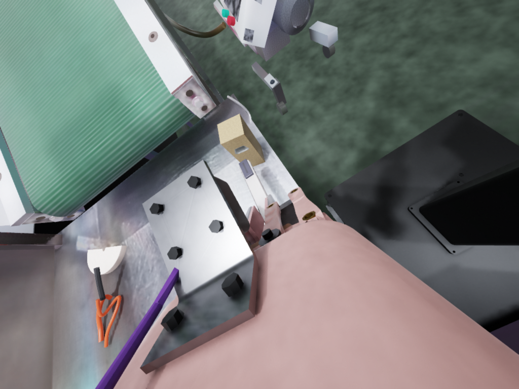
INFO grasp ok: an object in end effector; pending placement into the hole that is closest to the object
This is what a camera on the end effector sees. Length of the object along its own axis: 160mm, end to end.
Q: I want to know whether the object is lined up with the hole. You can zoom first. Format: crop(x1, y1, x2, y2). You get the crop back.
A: crop(170, 110, 270, 210)
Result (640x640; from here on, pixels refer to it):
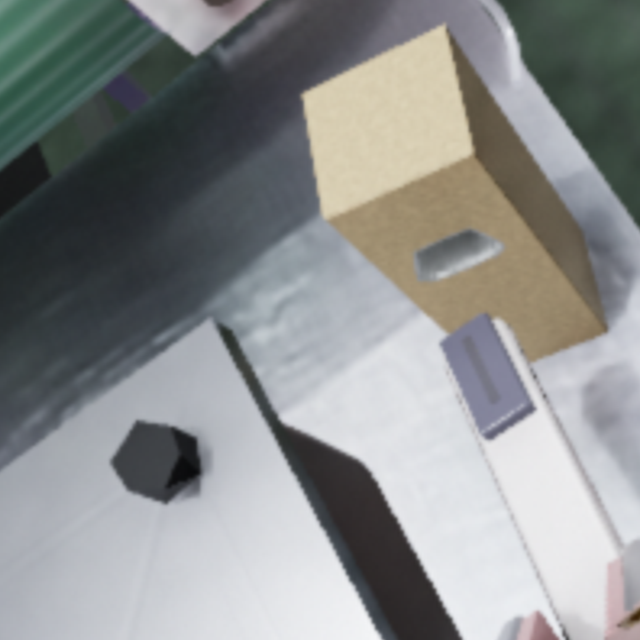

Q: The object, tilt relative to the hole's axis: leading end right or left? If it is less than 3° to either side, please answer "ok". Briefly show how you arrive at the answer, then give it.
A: Leading end at [469, 337]
50 mm back along its center line: [553, 514]
If it were straight, that would be at [516, 557]
The difference has a component of 44.6 px right
At about 5.29 px/mm, that's 44.6 / 5.29 = 8.4 mm
Its rear end leans asin(8.4 / 50) = 10° that way, so its leading end points left
Final answer: left

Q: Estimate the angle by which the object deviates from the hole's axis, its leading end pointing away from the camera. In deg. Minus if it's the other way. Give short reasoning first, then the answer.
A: If it were straight, the object would be seen about 59° from end-on
It's seen about 45° from end-on
Its rear end leans 59 - 45 = 14° toward the camera, so its leading end points away from the camera
Final answer: 14

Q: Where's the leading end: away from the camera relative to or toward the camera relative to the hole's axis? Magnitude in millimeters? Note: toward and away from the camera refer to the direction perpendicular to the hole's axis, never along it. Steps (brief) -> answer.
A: Leading end at [469, 337], hole at [453, 254]
Gap along the axis ≈ 22.9 mm
Pushed straight in, it lands at [450, 247]
Its miss has a component of 8.2 px toward the camera
Scale that way ≈ 2.77 px/mm
Offset = 8.2 / 2.77 = 3.0 mm
Final answer: 3.0 mm toward
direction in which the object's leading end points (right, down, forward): [-0.36, -0.76, 0.55]
